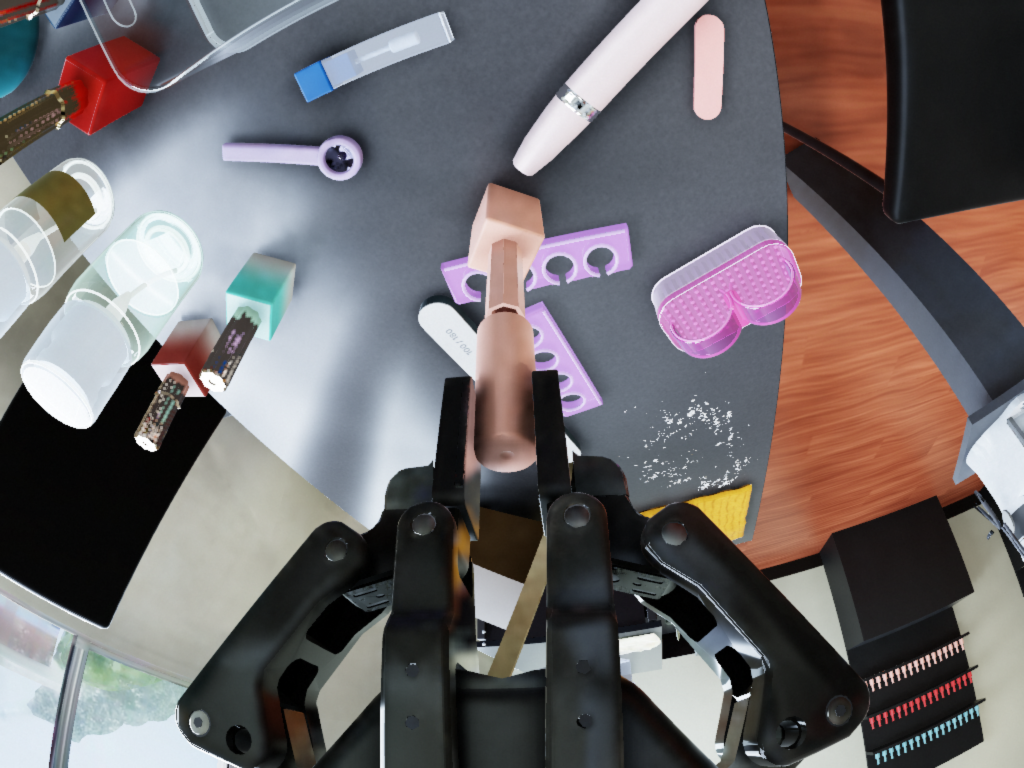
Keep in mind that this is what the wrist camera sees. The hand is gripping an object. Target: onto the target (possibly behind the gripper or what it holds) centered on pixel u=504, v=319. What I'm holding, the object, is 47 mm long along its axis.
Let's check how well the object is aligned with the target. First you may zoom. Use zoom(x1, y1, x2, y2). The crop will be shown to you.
zoom(410, 210, 660, 460)
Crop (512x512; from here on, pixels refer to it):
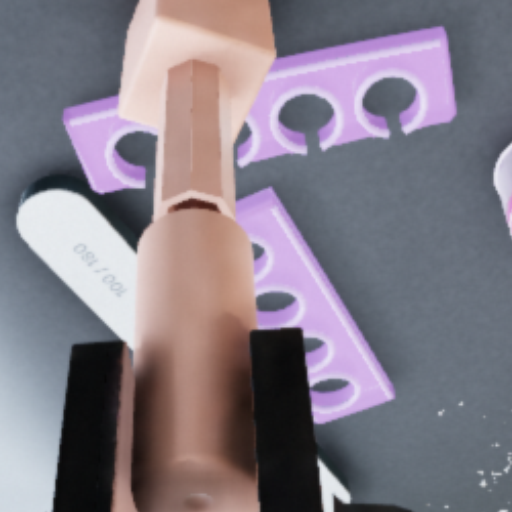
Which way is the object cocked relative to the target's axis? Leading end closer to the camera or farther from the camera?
farther
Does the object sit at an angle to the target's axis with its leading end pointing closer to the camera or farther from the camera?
farther
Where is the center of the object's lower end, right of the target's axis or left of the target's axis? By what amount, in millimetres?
right, 0.1 mm
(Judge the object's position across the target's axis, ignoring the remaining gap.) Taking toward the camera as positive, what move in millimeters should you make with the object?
-2.4 mm
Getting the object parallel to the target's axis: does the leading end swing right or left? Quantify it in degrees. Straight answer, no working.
right, 1°
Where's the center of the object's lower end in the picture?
(194, 254)
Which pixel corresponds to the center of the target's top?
(194, 223)
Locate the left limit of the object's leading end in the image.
(136, 255)
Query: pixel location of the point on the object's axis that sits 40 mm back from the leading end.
(197, 457)
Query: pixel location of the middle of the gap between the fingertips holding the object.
(196, 384)
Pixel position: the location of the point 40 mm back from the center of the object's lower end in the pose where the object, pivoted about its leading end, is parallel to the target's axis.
(194, 462)
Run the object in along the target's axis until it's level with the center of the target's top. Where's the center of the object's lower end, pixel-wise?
(194, 212)
